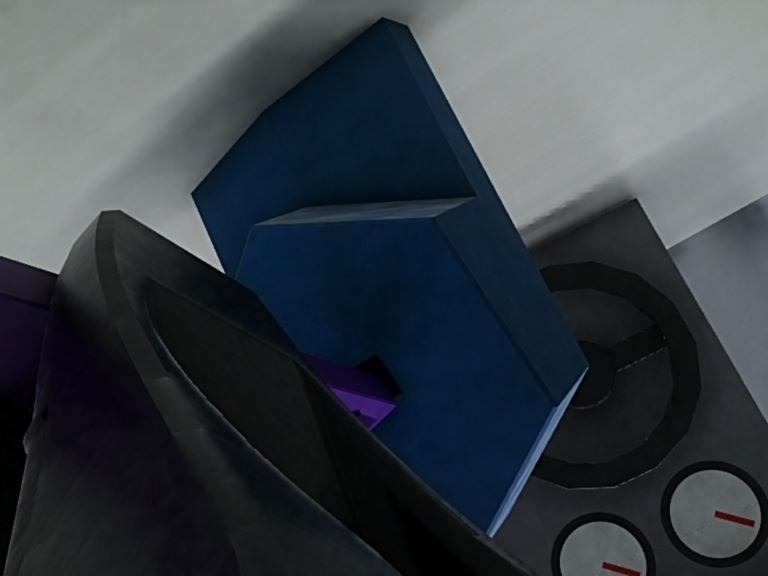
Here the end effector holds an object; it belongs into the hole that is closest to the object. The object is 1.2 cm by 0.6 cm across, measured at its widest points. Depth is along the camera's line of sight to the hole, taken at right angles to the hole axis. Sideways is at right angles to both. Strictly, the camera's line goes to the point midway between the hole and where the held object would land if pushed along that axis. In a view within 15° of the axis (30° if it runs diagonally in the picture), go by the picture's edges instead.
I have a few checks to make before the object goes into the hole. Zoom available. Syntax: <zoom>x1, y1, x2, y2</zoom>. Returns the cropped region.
<zoom>270, 320, 460, 510</zoom>
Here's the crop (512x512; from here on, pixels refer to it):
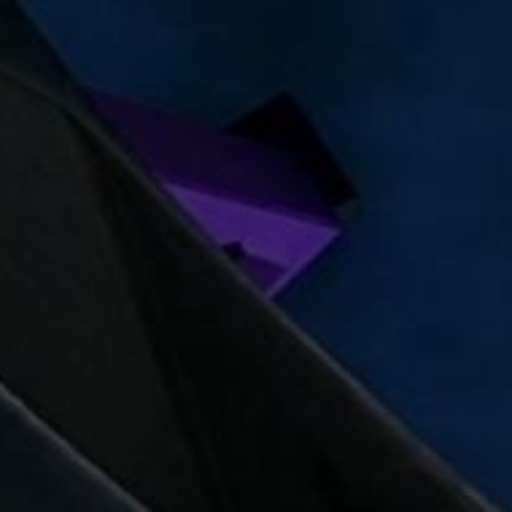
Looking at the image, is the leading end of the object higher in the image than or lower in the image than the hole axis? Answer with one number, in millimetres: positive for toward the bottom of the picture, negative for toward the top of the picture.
3
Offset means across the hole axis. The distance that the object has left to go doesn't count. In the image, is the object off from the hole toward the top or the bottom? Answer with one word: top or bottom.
bottom
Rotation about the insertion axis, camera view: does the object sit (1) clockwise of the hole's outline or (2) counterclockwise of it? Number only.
2
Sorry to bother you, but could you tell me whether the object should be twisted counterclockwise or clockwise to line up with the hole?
Clockwise
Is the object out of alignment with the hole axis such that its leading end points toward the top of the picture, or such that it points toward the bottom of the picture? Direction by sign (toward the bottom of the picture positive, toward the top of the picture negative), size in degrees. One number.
25
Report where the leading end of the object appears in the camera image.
(245, 258)
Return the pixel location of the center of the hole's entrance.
(241, 202)
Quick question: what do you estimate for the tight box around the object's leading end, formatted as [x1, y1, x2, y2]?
[147, 148, 347, 369]
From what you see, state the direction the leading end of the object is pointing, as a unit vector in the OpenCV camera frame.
[0.50, 0.25, 0.83]
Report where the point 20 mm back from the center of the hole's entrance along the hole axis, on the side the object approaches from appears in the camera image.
(52, 346)
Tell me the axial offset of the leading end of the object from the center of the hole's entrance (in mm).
4 mm
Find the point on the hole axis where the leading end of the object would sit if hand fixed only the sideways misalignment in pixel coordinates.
(210, 225)
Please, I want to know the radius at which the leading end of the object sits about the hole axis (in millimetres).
3 mm
